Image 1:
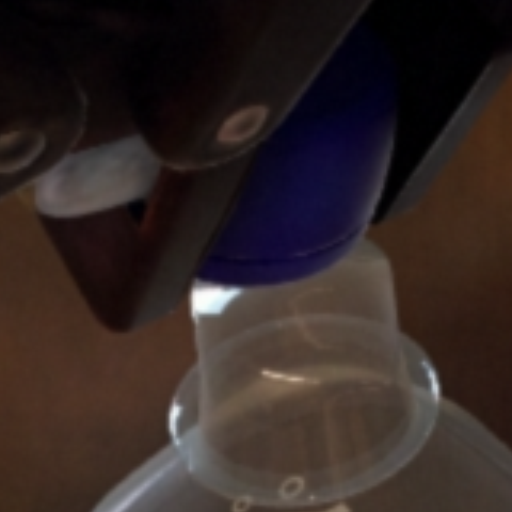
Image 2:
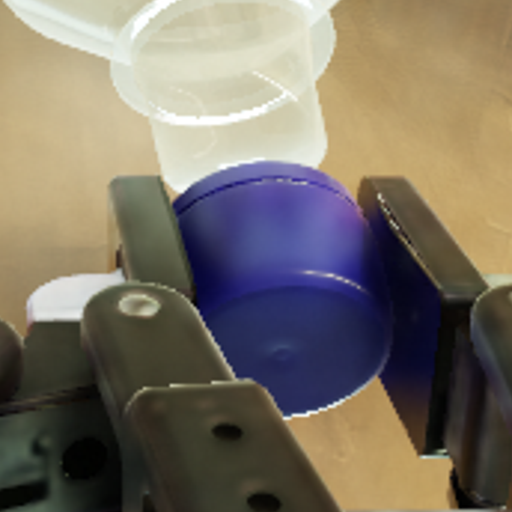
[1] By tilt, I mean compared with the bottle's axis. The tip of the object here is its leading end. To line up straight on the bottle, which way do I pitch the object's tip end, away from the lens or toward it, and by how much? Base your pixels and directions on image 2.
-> Toward the lens, 14°
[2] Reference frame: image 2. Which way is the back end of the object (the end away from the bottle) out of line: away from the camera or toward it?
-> Toward it
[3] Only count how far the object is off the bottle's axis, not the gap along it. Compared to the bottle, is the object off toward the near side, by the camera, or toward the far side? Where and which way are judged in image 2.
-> Toward the far side, 6 mm.
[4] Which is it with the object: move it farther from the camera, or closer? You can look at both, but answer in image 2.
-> Move it closer to the camera, 6 mm.
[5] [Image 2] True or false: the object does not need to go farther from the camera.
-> True
